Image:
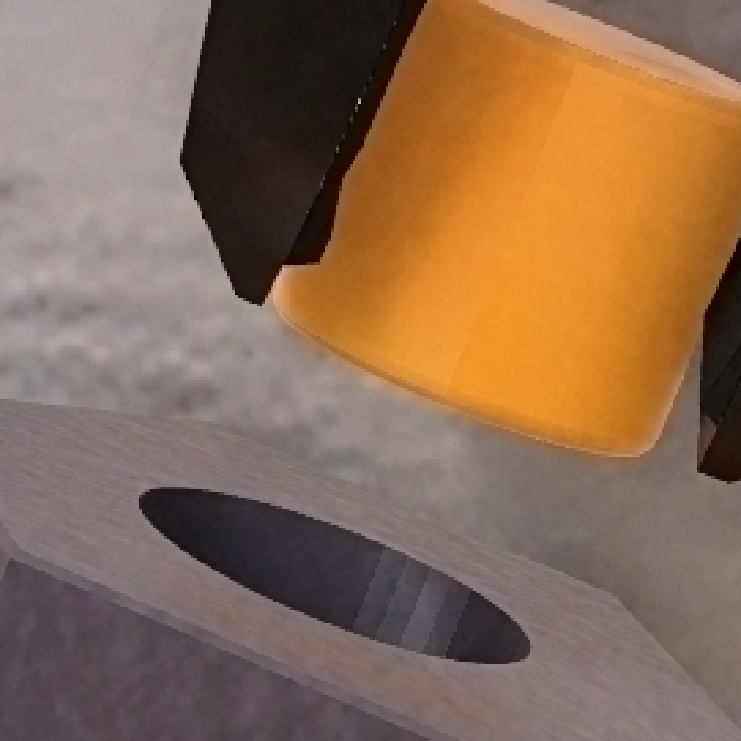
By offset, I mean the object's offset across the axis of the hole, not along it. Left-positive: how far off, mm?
-2.8 mm

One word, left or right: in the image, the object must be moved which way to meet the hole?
left

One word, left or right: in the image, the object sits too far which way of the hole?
right

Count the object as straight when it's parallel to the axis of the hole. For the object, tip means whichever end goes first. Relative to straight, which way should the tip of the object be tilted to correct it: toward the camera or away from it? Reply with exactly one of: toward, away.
away
